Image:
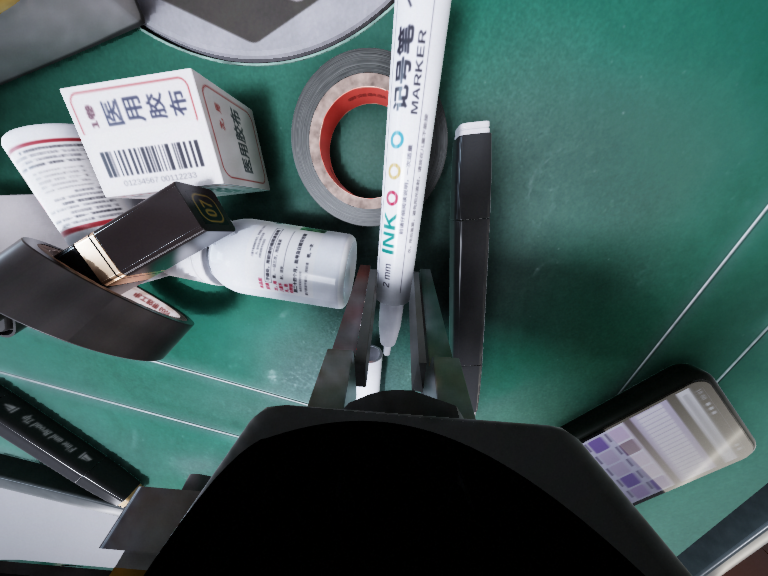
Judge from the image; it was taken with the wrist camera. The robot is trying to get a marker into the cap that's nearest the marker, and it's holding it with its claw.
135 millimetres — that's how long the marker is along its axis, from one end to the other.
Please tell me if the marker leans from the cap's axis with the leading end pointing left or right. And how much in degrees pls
1° left

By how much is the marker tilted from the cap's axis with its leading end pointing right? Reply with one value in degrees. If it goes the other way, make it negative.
-1

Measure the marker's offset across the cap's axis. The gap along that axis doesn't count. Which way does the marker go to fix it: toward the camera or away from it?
Away from the camera, 10.0 mm.

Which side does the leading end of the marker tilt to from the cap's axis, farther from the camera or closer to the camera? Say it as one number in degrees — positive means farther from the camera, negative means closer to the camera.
-1
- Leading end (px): (386, 355)
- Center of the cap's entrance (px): (369, 353)
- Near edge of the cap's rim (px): (368, 360)
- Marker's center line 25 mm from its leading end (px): (390, 311)
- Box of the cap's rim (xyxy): [358, 346, 379, 360]
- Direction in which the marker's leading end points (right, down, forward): [-0.07, 0.89, 0.45]
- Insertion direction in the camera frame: [-0.06, 0.89, 0.45]
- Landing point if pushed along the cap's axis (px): (385, 367)
